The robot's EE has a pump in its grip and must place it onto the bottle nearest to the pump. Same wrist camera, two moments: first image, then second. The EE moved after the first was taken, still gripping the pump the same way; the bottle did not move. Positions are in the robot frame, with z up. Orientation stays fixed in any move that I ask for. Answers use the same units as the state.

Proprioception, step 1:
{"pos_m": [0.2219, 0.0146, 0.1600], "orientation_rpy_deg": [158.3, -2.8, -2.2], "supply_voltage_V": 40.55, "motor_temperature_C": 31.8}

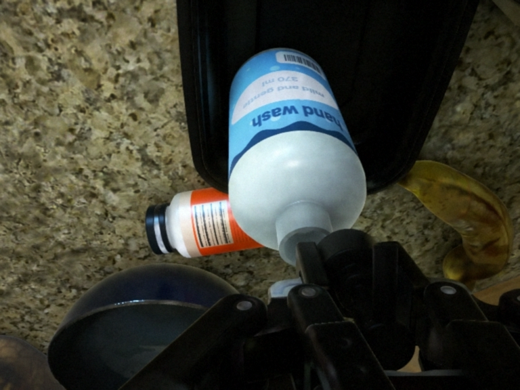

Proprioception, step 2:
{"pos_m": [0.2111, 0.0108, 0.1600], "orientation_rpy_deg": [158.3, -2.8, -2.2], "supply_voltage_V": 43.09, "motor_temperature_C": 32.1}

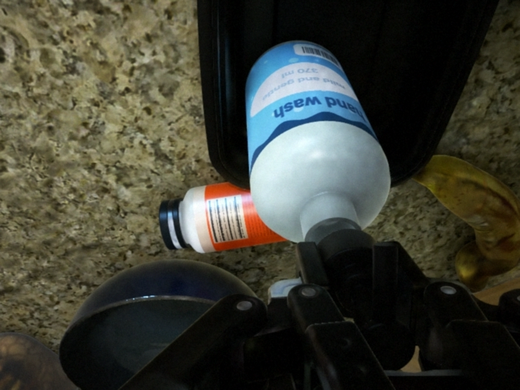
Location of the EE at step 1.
[0.2219, 0.0146, 0.1600]
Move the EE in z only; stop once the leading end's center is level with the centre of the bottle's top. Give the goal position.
[0.2111, 0.0108, 0.1472]
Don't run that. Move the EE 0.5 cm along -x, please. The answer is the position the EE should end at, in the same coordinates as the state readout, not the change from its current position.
[0.2061, 0.0108, 0.1600]
